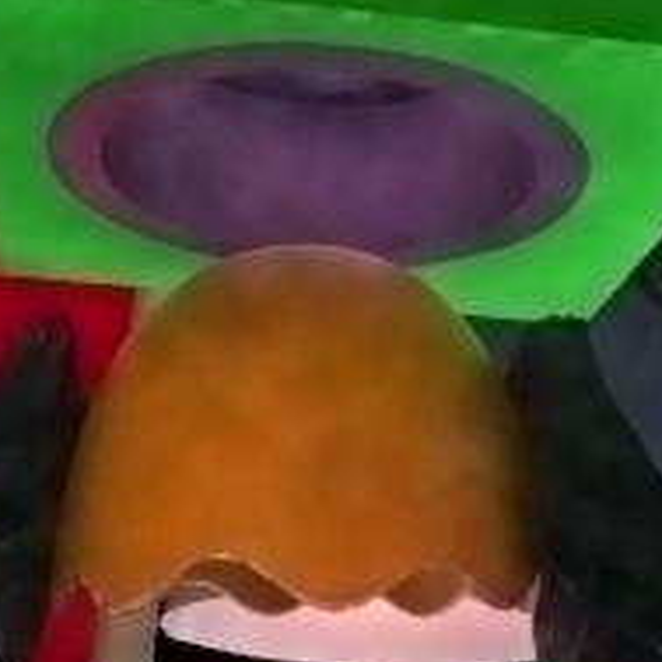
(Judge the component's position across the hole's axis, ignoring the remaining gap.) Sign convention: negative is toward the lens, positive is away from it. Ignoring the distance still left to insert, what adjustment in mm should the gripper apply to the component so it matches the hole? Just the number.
-2.8
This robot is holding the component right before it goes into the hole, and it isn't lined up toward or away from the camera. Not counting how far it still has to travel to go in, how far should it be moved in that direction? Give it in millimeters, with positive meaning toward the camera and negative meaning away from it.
+2.8 mm
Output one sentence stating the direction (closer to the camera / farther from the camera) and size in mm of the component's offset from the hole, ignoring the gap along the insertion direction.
The component is 2.8 mm farther from the camera.
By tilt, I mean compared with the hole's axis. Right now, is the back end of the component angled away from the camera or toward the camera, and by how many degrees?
Away from the camera, 7.4 degrees
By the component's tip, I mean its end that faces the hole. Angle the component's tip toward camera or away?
away
